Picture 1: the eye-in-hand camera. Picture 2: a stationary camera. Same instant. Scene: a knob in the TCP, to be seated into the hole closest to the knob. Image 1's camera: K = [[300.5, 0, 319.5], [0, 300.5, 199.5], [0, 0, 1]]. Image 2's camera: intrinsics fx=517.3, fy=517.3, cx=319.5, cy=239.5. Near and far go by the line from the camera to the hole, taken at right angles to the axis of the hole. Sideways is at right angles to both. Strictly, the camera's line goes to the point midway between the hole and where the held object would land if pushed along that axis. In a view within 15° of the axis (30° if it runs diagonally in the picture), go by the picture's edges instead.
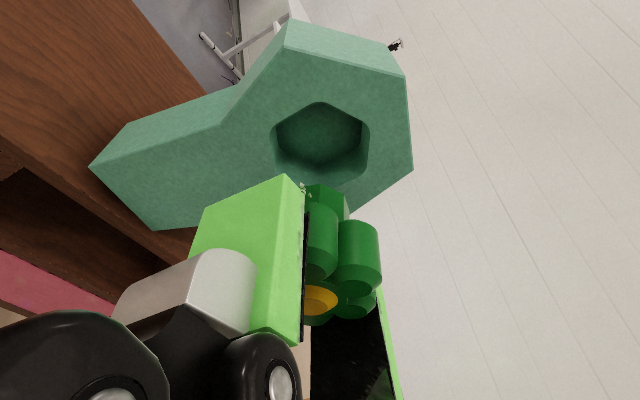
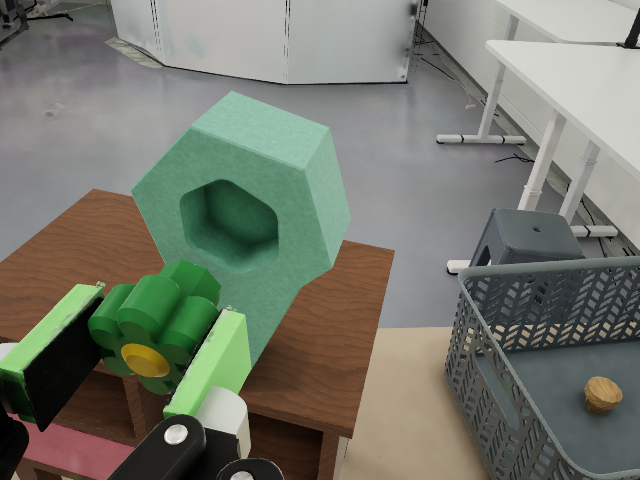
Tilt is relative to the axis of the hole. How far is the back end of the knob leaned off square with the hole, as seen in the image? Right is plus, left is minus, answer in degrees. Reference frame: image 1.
-5°
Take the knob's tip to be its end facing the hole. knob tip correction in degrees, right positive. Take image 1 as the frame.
-5
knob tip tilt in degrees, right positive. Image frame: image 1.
5
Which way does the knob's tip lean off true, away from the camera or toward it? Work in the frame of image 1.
Toward
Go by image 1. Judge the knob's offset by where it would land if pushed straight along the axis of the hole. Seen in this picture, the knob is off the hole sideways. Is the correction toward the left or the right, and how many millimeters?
Toward the right, 1.9 mm
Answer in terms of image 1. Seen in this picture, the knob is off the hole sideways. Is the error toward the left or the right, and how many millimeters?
Toward the left, 1.9 mm
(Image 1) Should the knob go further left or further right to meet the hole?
right
